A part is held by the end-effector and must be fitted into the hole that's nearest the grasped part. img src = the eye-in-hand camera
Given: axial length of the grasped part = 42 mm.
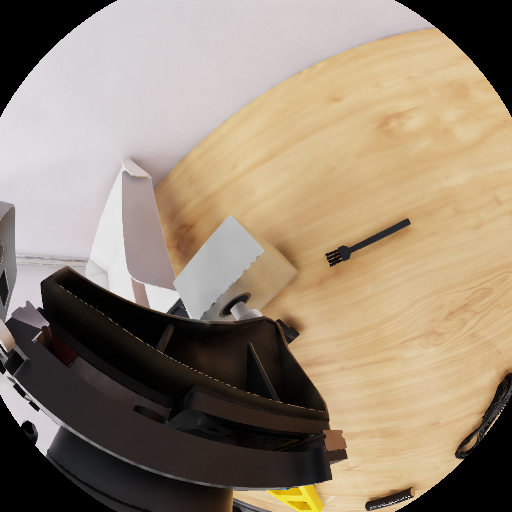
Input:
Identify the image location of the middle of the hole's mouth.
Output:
(235, 305)

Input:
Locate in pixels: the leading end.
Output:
(236, 306)

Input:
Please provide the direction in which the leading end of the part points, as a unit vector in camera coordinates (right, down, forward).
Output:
[-0.61, -0.62, 0.49]

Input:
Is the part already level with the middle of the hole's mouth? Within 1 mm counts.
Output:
Yes

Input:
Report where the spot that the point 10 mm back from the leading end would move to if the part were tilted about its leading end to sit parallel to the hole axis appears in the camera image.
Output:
(245, 317)

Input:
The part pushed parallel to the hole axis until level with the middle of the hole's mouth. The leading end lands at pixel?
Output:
(236, 306)

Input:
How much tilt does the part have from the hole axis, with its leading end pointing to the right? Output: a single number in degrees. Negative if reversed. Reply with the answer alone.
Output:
-1

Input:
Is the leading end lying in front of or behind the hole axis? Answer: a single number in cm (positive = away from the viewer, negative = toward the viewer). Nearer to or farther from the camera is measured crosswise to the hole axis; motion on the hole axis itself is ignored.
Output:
0.3
